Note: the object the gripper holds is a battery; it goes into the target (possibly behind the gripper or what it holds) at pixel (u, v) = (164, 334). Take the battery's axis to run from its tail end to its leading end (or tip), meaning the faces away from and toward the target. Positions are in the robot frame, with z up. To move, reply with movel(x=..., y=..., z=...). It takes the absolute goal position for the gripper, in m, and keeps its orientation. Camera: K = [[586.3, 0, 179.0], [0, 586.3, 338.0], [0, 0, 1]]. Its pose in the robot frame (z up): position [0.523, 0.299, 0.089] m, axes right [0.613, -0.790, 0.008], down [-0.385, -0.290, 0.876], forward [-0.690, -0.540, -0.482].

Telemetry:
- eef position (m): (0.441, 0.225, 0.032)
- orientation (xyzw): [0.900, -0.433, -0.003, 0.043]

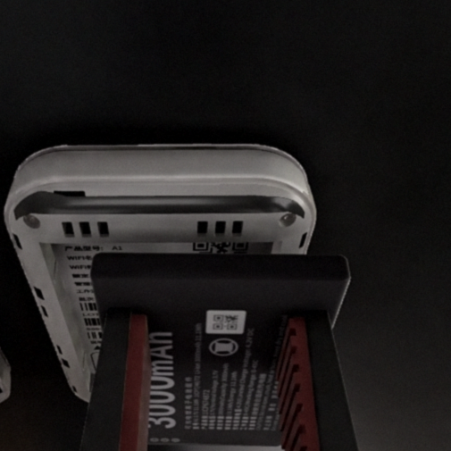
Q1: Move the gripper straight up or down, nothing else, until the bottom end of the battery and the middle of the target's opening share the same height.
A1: movel(x=0.441, y=0.225, z=0.022)
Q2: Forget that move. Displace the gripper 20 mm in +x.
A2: movel(x=0.461, y=0.225, z=0.032)
